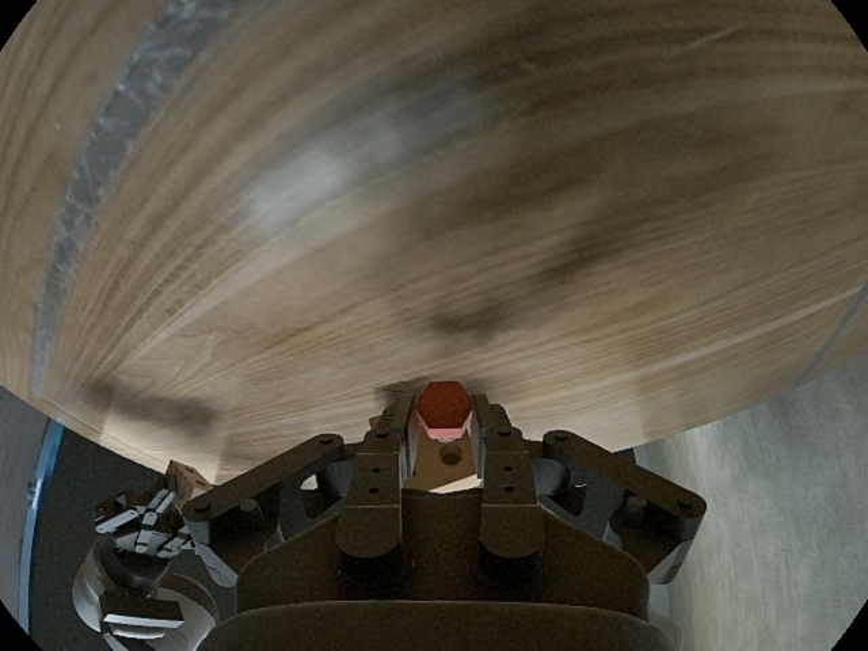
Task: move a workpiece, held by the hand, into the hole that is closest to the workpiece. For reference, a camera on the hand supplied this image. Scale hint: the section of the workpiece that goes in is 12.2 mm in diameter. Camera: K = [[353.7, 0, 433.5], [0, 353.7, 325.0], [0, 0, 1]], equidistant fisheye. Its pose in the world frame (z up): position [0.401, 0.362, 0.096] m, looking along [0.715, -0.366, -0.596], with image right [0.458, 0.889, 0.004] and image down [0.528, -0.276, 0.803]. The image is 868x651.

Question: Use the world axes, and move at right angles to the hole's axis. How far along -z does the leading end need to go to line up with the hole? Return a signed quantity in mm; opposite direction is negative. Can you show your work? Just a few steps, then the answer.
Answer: Move right ≈ 2.4 mm, along [0.42, 0.91, 0.02]
Move farther from the camera ≈ -3.6 mm, along [0.01, 0.02, -1.00]
z: 2.4 × 0.02 + -3.6 × -1.0 = 3.6 mm
Final answer: -3.6
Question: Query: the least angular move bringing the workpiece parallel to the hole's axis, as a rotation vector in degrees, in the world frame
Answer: [0, 0, -1]
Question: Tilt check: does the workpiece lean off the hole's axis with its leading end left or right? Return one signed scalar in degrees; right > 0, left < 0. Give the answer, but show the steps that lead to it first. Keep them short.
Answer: Leading end at x=446, y=431
30 mm back along its center line: x=444, y=407
If it were straight, that would be at x=445, y=408
The difference has a component of 0.9 px left
At about 2.37 px/mm, that's 0.9 / 2.37 = 0.4 mm
Its rear end leans asin(0.4 / 30) = 1° that way, so its leading end points right
Final answer: 1
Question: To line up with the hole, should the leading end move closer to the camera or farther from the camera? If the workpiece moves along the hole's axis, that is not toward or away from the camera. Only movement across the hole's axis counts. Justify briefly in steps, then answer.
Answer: Leading end at x=446, y=431, hole at x=450, y=454
Gap along the axis ≈ 30.4 mm
Pushed straight in, it lands at x=446, y=448
Its miss has a component of 6.0 px farther from the camera
Scale that way ≈ 1.64 px/mm
Offset = 6.0 / 1.64 = 3.7 mm
Final answer: closer
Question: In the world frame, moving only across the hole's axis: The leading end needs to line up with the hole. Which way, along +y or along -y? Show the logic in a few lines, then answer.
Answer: Move right ≈ 2.4 mm, along [0.42, 0.91, 0.02]
Move farther from the camera ≈ -3.6 mm, along [0.01, 0.02, -1.00]
y: 2.4 × 0.91 + -3.6 × 0.02 = 2.1 mm
Final answer: +y
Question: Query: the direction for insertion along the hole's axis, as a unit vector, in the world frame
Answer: [0.91, -0.42, 0.00]
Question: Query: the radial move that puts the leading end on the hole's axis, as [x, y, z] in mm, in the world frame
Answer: [1.0, 2.1, 3.7]
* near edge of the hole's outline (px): x=450, y=465
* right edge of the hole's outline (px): x=462, y=454
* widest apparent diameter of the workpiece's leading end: 24 px
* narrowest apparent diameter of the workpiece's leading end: 23 px
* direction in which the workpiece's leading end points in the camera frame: [0.05, 0.60, 0.80]
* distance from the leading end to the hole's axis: 4.4 mm
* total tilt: 1 degree
